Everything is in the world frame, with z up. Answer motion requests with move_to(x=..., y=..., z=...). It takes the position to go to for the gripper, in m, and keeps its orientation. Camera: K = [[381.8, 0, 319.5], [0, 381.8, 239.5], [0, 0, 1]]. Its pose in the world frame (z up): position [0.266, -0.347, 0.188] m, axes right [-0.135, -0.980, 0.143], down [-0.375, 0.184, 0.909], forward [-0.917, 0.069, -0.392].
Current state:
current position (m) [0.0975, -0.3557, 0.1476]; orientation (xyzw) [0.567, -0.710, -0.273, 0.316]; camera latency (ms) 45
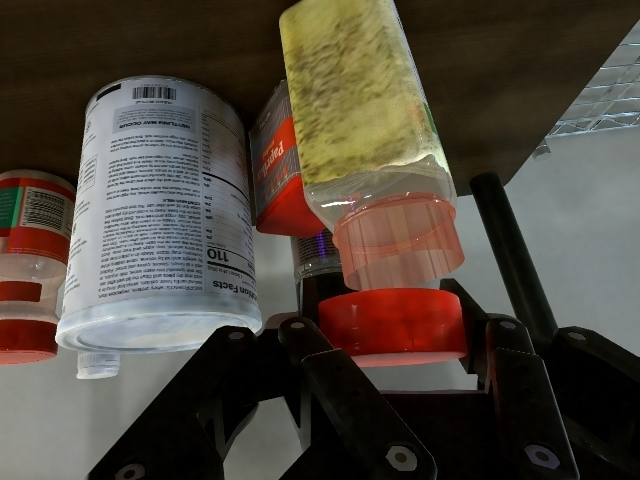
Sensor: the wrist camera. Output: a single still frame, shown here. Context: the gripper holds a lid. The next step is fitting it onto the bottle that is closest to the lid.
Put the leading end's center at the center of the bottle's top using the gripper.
move_to(x=0.0956, y=-0.3660, z=0.1167)

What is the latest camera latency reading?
45 ms
